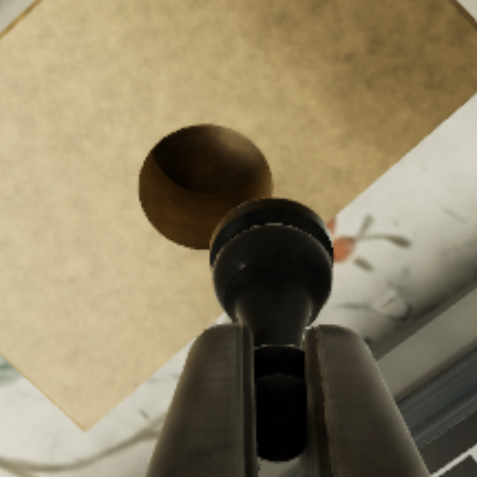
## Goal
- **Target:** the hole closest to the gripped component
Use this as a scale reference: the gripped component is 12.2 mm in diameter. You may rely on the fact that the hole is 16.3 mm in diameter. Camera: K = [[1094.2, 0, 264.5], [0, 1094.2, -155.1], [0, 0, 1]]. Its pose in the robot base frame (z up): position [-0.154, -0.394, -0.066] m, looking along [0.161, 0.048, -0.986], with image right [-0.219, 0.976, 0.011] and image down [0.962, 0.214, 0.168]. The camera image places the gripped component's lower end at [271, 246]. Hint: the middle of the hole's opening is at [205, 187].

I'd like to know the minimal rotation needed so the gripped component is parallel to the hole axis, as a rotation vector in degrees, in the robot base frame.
[3, -10, 0]
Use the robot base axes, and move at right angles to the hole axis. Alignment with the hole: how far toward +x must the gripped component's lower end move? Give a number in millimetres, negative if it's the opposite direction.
+6.7
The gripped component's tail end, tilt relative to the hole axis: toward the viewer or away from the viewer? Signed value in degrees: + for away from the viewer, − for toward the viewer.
+9.8
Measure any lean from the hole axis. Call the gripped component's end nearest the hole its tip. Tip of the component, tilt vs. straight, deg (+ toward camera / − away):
9.8°
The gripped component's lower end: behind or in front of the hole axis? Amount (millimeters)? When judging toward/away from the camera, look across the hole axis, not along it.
5.4 mm in front
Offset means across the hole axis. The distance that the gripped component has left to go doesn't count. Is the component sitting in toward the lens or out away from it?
in
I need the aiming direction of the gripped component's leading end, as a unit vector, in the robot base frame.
[-0.17, -0.05, -0.99]
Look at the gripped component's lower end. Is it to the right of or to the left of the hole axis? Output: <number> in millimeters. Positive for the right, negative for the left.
+7.4
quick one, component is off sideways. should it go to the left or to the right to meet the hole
to the left
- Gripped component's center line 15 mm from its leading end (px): [275, 363]
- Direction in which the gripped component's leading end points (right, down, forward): [-0.02, -0.33, 0.94]
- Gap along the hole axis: 22.4 mm
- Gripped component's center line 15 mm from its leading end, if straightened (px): [274, 337]
